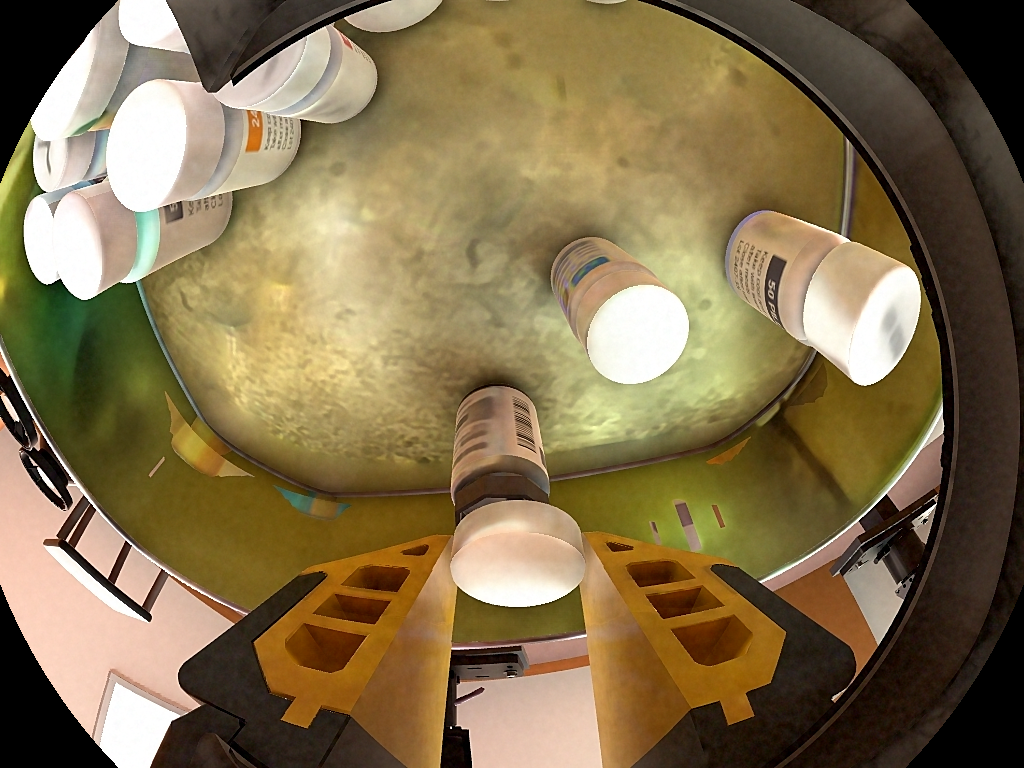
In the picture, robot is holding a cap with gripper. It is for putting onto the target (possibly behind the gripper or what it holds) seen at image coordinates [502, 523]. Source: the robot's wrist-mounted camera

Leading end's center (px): [517, 542]
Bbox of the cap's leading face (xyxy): [454, 498, 580, 576]
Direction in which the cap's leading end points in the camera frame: [0.00, -0.46, 0.89]
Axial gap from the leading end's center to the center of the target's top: 7.9 mm
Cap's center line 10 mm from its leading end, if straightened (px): [520, 575]
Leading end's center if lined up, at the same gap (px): [503, 547]
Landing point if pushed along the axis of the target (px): [515, 519]

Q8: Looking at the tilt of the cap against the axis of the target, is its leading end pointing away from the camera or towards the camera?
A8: Away

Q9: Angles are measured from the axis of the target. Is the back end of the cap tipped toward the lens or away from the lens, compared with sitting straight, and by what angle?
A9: Toward the lens, 6°

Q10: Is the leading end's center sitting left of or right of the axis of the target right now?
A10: Right

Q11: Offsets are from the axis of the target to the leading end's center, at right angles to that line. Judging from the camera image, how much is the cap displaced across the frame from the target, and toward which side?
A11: 3.8 mm toward the right

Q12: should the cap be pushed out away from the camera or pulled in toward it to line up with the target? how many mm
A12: pushed out away from the camera, 1.9 mm

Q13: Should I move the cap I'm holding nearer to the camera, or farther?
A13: I should move it farther.

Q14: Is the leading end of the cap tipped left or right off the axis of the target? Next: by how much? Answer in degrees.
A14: 3 deg right
